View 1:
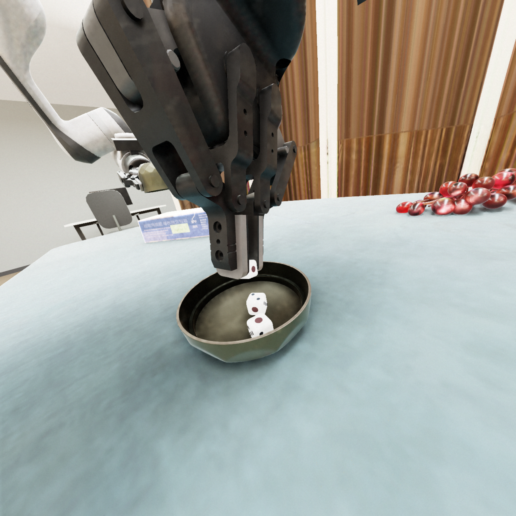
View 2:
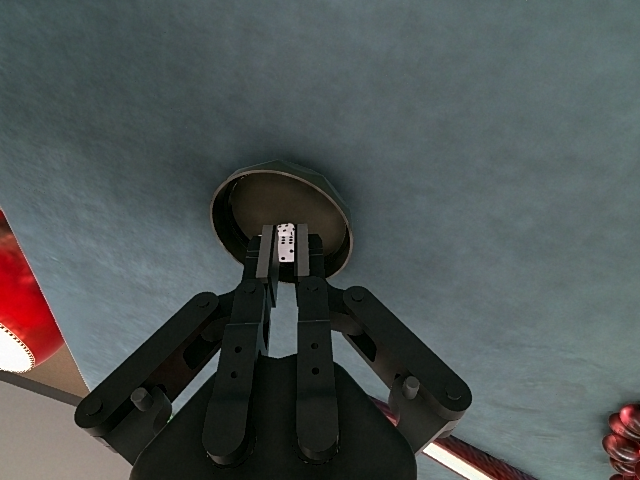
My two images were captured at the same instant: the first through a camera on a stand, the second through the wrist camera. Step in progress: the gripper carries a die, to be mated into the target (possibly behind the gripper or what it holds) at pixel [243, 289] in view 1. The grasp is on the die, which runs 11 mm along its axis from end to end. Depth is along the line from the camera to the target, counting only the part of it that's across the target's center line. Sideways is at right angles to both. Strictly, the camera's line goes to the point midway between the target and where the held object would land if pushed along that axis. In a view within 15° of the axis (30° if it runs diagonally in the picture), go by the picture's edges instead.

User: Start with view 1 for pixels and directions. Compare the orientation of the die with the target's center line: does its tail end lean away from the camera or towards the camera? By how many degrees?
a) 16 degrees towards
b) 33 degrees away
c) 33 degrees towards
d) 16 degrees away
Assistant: d
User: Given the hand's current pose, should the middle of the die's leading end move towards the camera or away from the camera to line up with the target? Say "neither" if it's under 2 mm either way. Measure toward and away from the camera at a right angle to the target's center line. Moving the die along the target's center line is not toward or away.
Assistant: Towards
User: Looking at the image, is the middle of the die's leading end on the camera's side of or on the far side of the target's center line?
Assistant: Far side
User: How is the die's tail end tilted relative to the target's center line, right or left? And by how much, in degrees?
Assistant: 5 degrees right
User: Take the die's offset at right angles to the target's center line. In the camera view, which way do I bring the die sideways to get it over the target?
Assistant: To the left
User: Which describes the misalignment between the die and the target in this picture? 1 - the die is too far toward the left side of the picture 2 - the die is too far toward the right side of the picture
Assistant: 2
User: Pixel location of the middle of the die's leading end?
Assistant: (247, 277)
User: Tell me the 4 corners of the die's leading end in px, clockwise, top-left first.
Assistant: (236, 279), (246, 275), (259, 275), (249, 279)
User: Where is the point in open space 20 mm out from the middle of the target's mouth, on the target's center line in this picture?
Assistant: (236, 261)
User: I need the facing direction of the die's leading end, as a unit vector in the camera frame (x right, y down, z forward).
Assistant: [0.13, 0.99, 0.11]
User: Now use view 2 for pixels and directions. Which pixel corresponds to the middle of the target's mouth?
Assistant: (279, 235)
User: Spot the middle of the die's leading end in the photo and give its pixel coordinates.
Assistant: (288, 242)
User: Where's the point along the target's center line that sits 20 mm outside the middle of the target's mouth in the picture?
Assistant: (267, 259)
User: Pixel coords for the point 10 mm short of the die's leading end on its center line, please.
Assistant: (287, 253)
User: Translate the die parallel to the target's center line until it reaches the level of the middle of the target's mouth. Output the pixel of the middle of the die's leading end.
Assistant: (290, 236)
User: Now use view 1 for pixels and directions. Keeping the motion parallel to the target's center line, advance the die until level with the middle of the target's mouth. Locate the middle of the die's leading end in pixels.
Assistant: (249, 284)
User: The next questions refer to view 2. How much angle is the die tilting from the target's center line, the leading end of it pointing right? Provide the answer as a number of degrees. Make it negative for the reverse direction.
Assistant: -11
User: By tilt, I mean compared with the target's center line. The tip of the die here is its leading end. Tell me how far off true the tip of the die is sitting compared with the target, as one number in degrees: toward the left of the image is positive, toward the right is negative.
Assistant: 11°
